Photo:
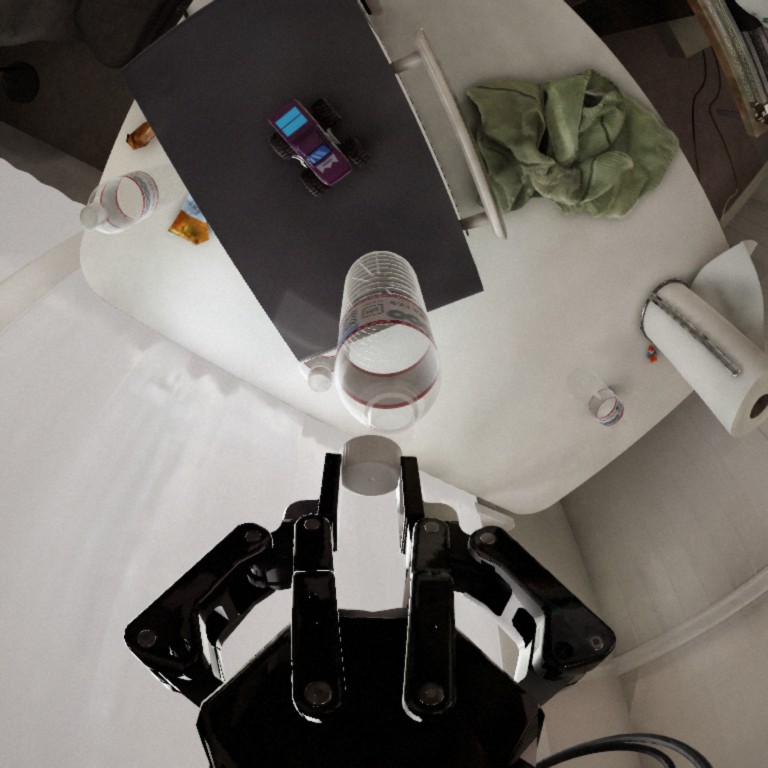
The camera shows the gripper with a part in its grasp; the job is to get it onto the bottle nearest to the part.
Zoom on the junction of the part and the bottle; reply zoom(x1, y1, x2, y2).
zoom(250, 330, 420, 500)
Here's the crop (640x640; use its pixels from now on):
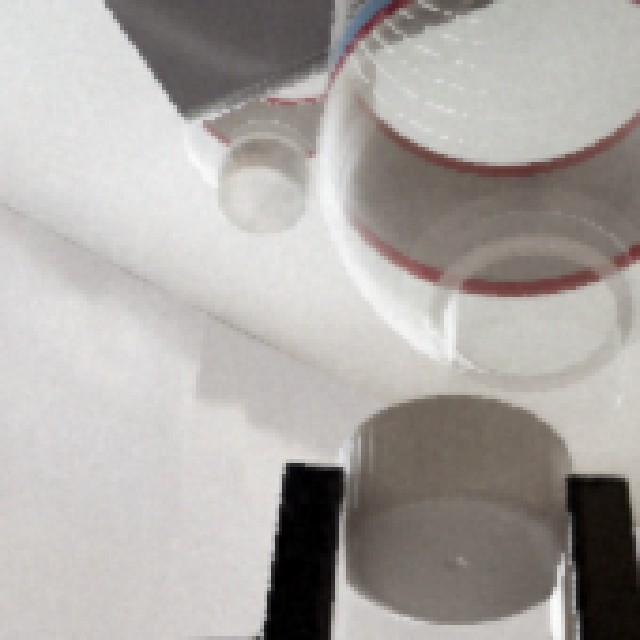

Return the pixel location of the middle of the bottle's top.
(531, 321)

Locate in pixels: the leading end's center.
(454, 475)

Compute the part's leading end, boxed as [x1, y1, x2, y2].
[337, 395, 573, 546]

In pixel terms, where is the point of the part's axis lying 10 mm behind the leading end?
(454, 543)

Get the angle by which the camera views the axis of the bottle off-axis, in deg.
41.8 degrees

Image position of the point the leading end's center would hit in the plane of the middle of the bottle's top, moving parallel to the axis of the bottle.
(451, 273)

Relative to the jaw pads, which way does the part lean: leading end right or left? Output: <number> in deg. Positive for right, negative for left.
-0.2

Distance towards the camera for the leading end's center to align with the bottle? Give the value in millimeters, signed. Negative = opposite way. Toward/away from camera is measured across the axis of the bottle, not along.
-9.5

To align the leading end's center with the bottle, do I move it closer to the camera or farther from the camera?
farther

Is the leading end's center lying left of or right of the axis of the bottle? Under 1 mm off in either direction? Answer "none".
left
